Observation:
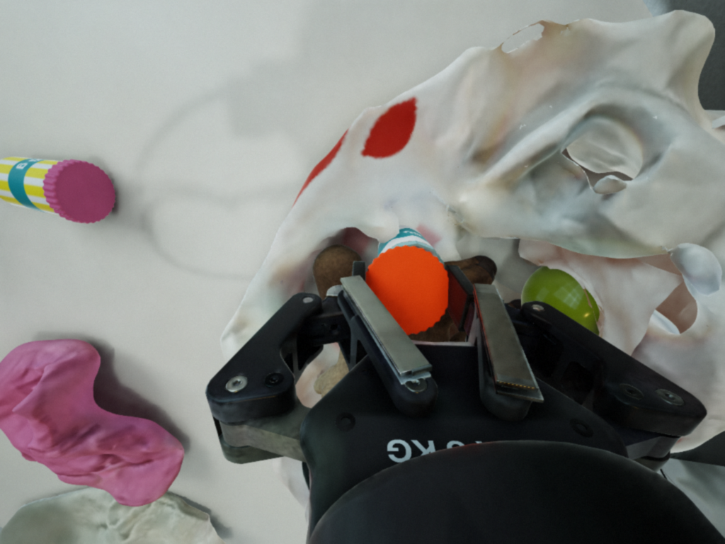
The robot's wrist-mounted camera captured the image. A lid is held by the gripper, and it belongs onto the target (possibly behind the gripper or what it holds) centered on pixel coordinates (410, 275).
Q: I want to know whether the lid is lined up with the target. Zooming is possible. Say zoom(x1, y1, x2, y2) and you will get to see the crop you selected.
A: zoom(340, 200, 510, 370)
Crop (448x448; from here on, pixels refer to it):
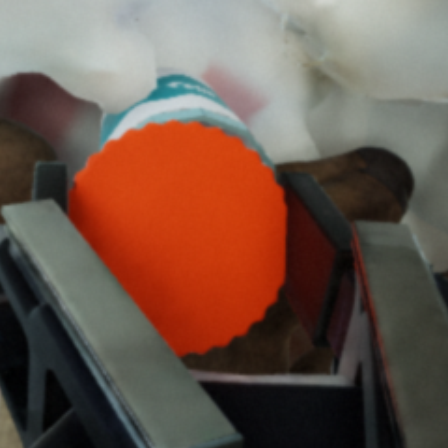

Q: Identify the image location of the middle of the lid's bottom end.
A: [171, 236]

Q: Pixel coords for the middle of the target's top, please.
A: [187, 200]

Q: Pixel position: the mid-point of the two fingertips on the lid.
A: [168, 200]

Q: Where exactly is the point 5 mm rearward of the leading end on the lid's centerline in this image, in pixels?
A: [175, 237]

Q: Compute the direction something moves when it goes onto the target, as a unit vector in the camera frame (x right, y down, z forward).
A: [0.00, -0.45, 0.89]

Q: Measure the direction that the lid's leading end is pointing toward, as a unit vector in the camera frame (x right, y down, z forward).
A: [-0.03, 0.02, 1.00]

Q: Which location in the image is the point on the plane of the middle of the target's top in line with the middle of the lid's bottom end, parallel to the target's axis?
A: [159, 195]

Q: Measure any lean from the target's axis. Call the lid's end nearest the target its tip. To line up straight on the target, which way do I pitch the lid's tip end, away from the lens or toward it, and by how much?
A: Toward the lens, 26°

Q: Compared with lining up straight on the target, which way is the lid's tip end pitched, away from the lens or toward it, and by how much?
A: Away from the lens, 26°

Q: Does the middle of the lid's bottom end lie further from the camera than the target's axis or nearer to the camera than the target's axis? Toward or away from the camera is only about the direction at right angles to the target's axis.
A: Nearer

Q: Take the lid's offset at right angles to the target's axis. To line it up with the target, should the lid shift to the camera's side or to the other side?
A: the other side

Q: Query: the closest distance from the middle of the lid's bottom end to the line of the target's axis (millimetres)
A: 7 mm

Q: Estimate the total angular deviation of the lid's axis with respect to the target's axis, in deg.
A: 28°
